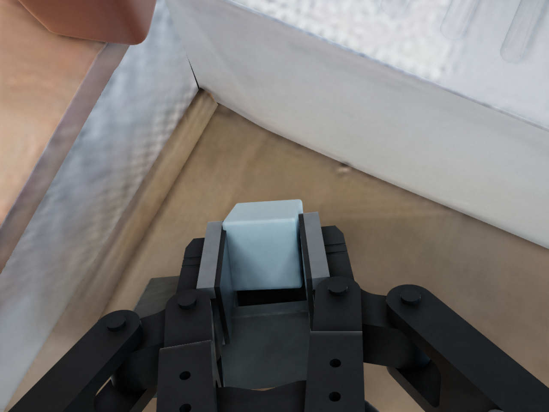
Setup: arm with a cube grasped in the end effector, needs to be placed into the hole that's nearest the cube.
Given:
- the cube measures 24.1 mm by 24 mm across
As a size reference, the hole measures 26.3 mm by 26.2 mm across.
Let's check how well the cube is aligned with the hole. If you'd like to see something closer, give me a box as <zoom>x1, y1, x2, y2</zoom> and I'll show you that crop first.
<zoom>200, 160, 350, 310</zoom>
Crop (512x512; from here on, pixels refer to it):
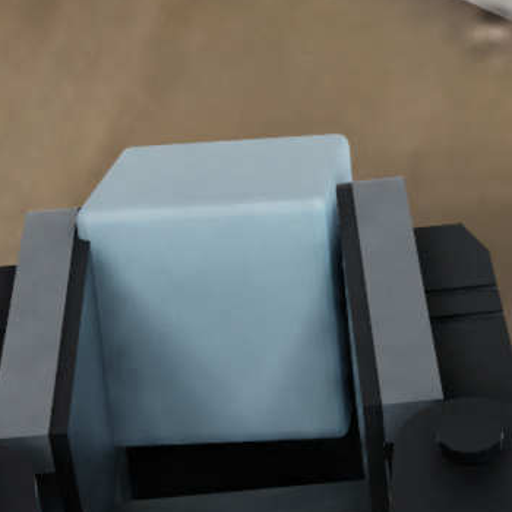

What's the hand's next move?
Twist the cube 8° counterclockwise, as seen from its tail end. Shift the cube 3.3 mm closer to the camera. Then slide it straight in.

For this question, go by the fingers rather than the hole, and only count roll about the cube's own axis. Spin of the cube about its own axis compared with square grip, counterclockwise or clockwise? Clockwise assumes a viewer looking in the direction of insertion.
Clockwise

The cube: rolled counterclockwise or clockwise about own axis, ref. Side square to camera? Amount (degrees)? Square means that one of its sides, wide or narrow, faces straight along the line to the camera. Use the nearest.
10° clockwise

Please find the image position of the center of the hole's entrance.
[243, 436]

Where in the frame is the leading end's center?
[242, 398]

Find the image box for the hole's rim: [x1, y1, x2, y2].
[103, 377, 382, 503]

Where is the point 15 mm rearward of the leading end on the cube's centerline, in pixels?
[226, 257]

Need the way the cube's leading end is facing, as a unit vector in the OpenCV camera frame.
[0.10, 0.96, 0.25]

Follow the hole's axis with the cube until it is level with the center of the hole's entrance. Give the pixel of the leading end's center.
[244, 423]
